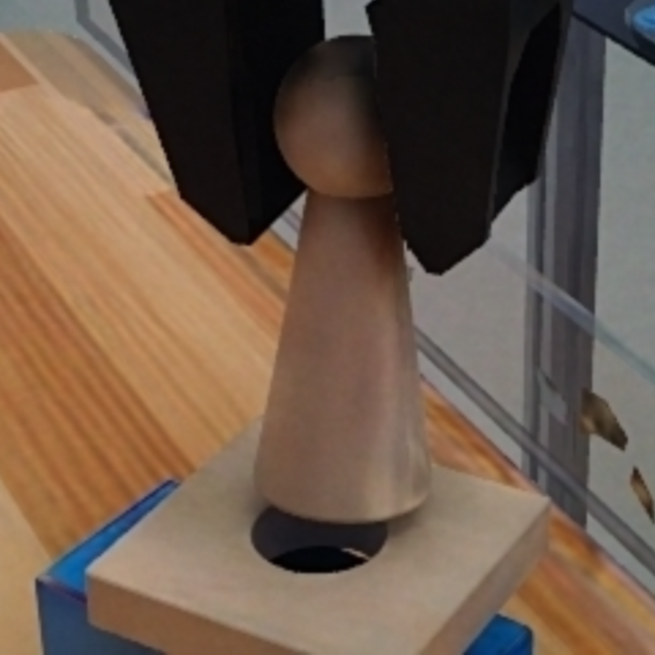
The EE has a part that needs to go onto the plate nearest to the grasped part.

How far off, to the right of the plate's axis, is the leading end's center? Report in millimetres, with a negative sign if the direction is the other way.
+3.1
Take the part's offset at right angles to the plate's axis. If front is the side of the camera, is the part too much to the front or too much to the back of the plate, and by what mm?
Too much to the back, 7.5 mm.
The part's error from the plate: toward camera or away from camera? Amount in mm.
Away from camera, 7.5 mm.
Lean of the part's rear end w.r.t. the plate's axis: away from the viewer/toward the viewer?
Away
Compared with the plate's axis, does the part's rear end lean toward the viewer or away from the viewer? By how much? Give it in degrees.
7° away
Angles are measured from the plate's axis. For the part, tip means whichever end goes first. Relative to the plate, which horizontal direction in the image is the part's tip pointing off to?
Left
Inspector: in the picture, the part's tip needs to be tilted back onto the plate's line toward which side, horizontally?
Right
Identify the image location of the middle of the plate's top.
(320, 532)
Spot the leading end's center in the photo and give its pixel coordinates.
(343, 482)
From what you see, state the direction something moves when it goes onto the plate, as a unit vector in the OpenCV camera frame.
[0.04, 0.88, 0.47]
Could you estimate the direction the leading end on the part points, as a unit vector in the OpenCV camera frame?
[-0.01, 0.93, 0.36]
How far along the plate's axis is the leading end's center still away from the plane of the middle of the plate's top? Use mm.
2.6 mm
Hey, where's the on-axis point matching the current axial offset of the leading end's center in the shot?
(320, 516)
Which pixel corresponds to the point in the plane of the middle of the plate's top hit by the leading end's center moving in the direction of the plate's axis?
(343, 499)
